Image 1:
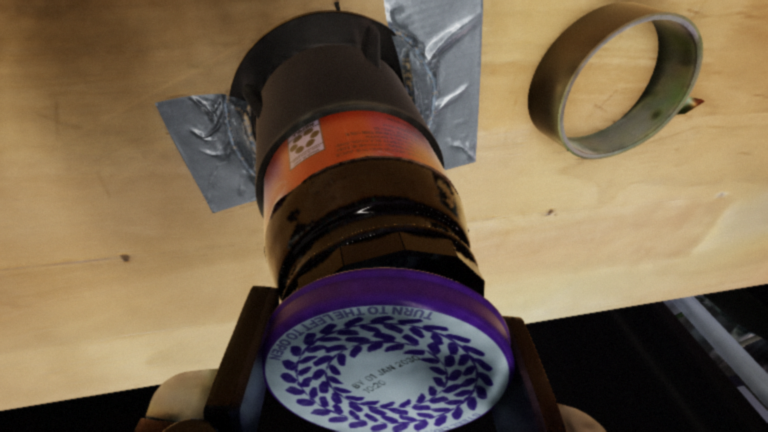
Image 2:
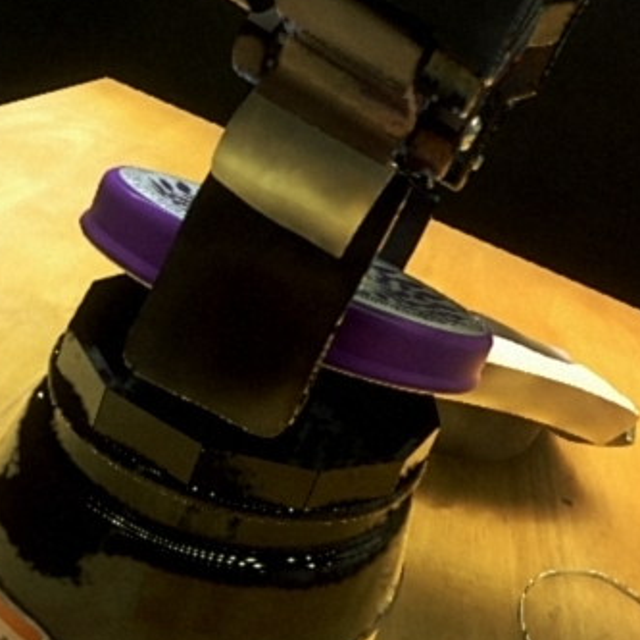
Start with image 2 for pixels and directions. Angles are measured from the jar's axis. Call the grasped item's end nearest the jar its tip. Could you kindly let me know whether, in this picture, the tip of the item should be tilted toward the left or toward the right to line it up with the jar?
The tip should be tilted toward the right.

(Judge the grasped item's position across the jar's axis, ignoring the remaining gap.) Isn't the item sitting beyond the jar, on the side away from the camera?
Yes

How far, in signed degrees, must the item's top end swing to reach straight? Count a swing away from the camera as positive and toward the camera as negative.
-13°
